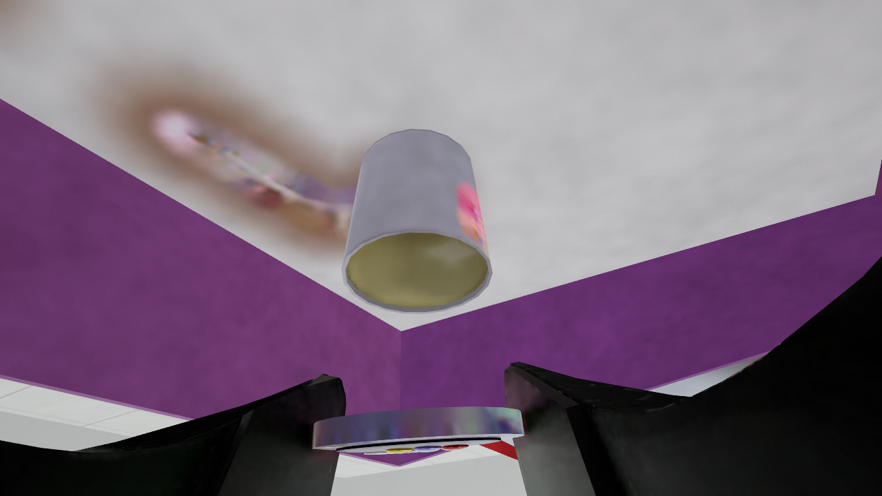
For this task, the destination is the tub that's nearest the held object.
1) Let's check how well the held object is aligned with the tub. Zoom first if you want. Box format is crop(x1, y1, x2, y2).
crop(240, 160, 560, 480)
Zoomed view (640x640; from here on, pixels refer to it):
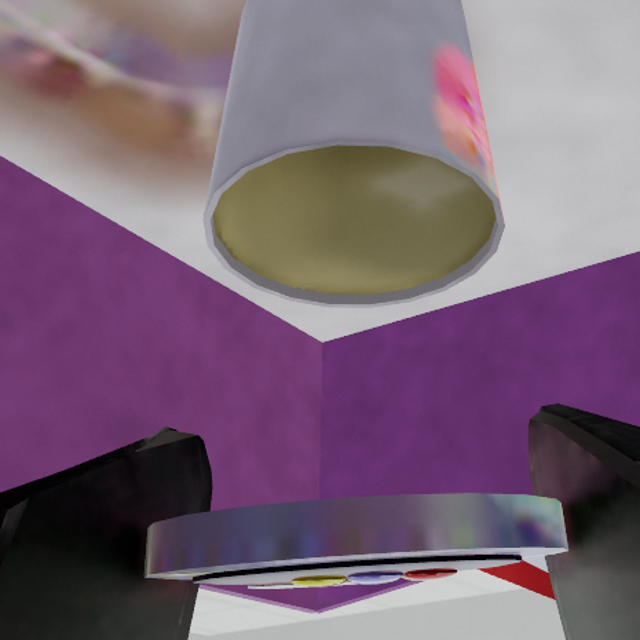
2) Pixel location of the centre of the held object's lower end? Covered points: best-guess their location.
(358, 519)
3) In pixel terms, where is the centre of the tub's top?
(355, 236)
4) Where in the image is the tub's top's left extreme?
(258, 237)
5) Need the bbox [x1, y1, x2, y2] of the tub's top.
[259, 178, 449, 284]
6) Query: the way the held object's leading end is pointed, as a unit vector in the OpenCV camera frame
[-0.06, -0.89, 0.45]
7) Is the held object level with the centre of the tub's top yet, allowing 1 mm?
no
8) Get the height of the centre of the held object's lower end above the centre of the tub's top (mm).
39.9
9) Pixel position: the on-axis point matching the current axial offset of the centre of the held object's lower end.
(356, 519)
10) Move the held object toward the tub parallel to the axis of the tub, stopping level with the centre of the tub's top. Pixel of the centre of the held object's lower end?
(356, 236)
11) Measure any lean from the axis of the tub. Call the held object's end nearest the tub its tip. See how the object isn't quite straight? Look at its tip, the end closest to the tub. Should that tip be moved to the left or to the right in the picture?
Right
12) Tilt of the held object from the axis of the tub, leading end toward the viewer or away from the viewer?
toward
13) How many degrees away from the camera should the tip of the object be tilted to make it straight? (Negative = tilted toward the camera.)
10°
